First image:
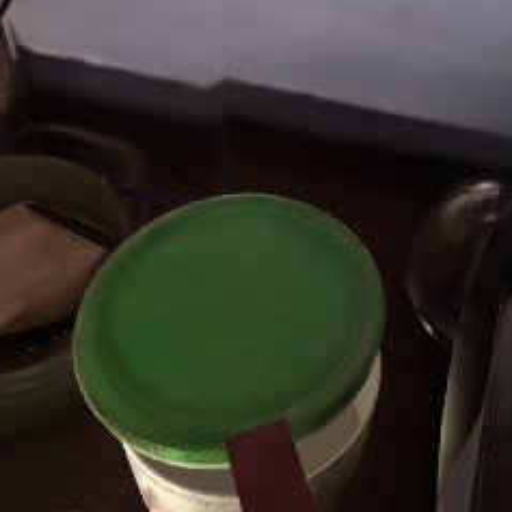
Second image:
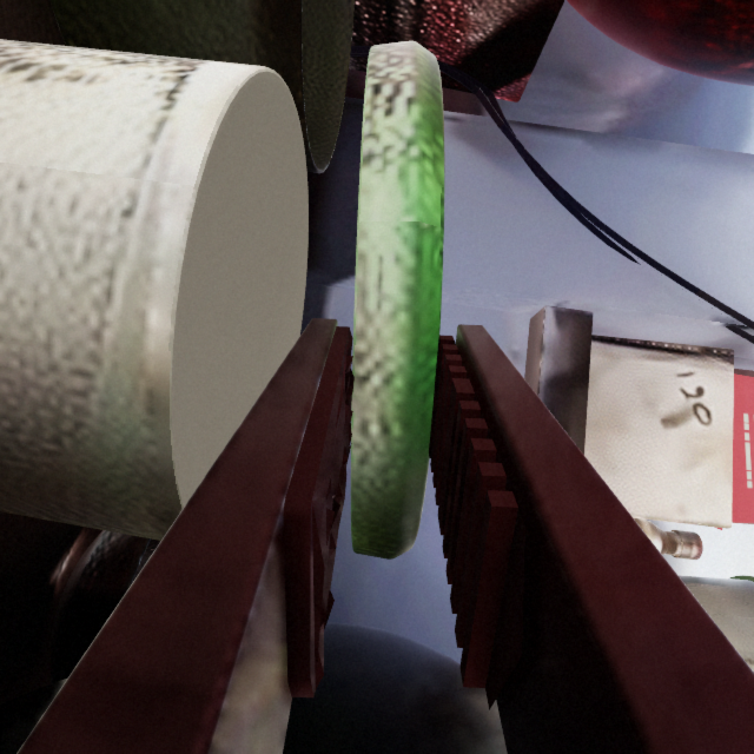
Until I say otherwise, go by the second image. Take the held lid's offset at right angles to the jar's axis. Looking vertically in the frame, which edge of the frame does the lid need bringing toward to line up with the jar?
The bottom edge
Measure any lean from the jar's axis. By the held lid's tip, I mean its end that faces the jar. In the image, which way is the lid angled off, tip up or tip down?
Tip down
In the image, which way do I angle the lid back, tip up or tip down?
Tip up
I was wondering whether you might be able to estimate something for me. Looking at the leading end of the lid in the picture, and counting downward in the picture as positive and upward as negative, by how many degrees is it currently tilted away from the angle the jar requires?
+5.9°
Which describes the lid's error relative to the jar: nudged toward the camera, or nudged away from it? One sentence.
It's nudged away from the camera.
